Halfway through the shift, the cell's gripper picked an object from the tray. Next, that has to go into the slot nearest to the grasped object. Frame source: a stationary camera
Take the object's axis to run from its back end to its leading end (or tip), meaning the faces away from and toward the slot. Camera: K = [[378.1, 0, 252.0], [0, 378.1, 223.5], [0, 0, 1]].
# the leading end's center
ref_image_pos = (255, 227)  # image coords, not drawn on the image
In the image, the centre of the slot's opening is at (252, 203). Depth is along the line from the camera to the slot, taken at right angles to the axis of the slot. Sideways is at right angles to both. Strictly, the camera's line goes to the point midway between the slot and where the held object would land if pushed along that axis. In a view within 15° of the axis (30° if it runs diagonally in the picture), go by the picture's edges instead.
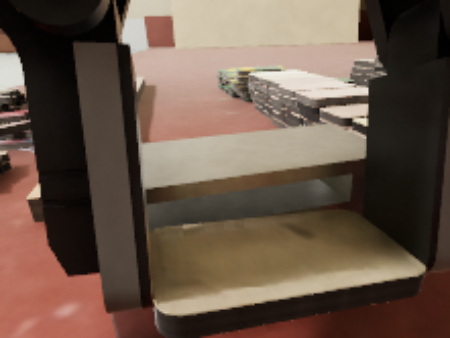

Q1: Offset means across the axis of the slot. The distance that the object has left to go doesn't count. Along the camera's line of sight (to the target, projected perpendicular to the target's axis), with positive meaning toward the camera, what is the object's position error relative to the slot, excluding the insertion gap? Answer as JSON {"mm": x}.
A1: {"mm": -3.9}

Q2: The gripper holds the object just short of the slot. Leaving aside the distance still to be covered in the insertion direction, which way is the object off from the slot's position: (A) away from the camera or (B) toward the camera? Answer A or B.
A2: A

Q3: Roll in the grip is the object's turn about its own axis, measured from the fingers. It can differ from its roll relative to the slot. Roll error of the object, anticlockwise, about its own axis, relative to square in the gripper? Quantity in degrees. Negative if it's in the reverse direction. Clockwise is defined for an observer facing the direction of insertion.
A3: 0

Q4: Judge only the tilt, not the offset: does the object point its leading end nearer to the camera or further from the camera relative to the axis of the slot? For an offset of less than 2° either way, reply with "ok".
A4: ok

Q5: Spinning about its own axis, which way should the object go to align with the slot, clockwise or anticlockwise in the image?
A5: It should go anticlockwise.

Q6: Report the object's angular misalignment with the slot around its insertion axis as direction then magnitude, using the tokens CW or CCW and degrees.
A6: CW 4
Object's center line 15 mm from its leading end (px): (280, 261)
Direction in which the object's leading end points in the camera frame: [-0.31, -0.43, 0.85]
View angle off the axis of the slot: 30°
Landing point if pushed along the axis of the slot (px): (252, 222)
